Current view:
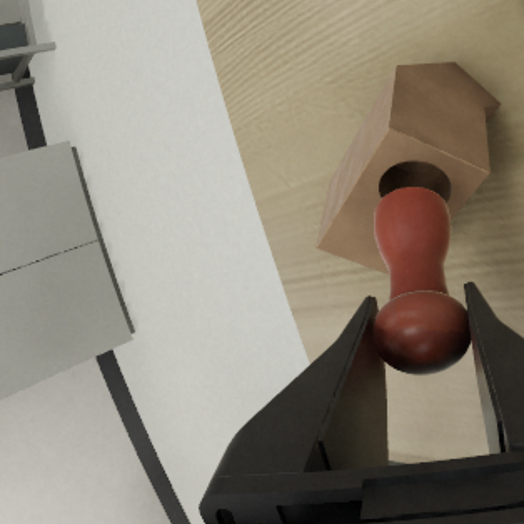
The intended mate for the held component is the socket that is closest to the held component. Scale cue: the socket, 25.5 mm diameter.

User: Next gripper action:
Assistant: Tilt the held component's rear end 6.1° left, pivoting on its leading end. Shift the held component 1 mm right and 4 mm away from the camera. Then guide it straight in.
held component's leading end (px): (411, 213)
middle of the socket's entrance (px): (415, 189)
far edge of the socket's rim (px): (413, 215)
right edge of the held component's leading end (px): (448, 212)
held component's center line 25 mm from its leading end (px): (416, 271)
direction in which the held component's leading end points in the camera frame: [-0.06, -0.77, 0.63]
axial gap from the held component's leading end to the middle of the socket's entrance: 16 mm
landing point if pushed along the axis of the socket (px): (413, 181)
